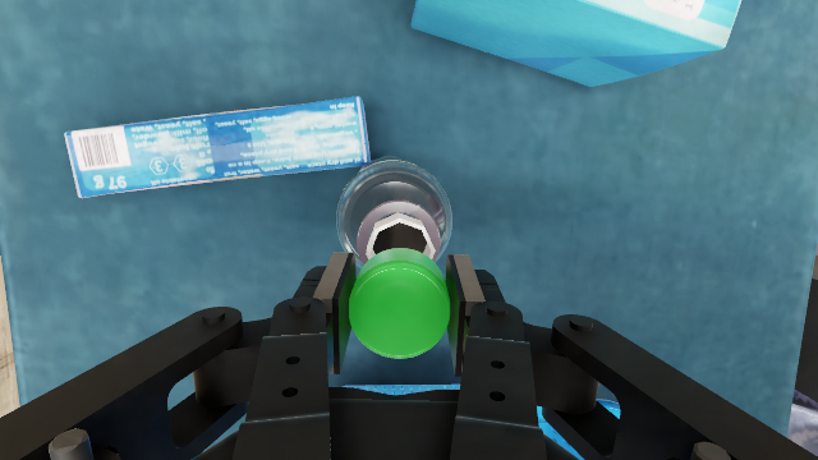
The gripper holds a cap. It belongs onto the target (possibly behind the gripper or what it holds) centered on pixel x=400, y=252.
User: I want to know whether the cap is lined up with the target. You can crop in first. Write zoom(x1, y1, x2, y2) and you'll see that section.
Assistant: zoom(290, 170, 480, 360)
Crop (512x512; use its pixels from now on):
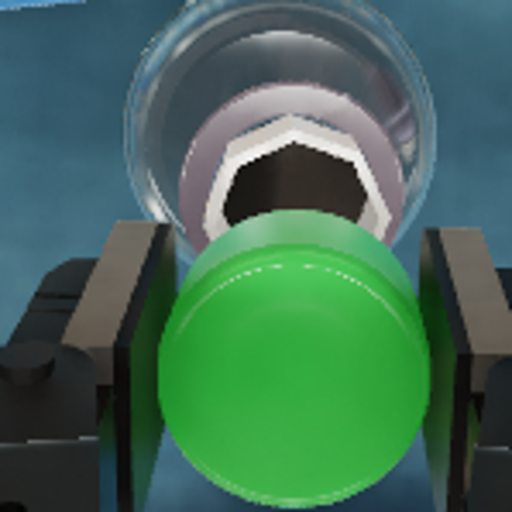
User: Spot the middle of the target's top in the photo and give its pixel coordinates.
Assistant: (297, 222)
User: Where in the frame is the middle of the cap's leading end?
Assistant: (297, 330)
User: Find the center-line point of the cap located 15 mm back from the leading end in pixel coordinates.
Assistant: (294, 370)
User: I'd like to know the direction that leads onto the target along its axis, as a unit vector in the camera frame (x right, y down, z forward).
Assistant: [-0.06, -0.16, 0.98]
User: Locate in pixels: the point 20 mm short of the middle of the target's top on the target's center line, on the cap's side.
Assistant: (304, 256)
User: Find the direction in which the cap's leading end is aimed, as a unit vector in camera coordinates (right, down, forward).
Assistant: [0.01, -0.18, 0.98]
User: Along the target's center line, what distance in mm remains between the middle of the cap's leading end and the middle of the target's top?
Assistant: Unclear when looking along the axis: about 14 to 32 mm. A side view would help.
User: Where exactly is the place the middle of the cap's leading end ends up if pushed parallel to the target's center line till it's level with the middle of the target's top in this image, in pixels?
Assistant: (291, 293)
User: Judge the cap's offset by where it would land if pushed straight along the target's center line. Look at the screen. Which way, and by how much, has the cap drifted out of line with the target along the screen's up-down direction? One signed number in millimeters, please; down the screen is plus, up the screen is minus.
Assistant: +10.0 mm
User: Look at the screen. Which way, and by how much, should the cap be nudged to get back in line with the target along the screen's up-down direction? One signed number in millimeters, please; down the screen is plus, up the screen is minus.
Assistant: -10.0 mm
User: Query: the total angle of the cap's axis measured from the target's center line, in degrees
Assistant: 4°
